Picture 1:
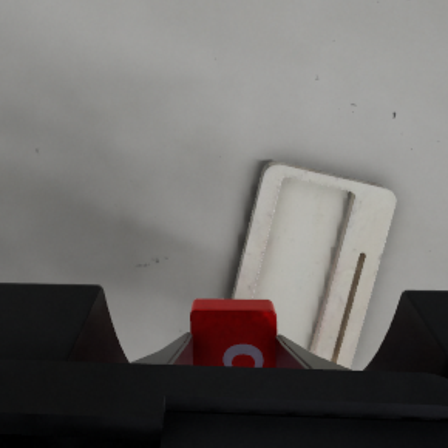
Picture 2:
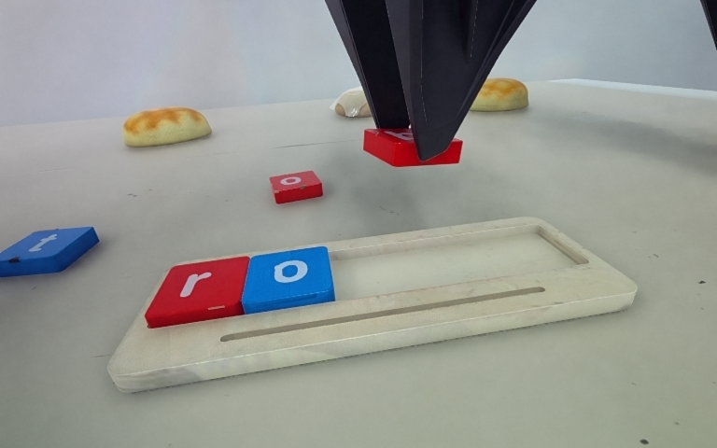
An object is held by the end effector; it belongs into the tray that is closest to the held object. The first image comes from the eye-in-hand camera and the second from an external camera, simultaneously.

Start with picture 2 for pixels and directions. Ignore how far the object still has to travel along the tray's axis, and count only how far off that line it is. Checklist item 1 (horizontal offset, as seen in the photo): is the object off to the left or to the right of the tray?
Left

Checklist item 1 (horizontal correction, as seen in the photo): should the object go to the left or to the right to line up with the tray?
Right

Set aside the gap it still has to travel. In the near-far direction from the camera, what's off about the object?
It's too far from the camera.

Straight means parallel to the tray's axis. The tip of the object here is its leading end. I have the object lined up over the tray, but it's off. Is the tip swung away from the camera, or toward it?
Toward the camera.

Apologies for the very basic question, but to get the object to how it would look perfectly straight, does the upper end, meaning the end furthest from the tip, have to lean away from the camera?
No

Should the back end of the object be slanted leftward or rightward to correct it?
It should be slanted leftward.
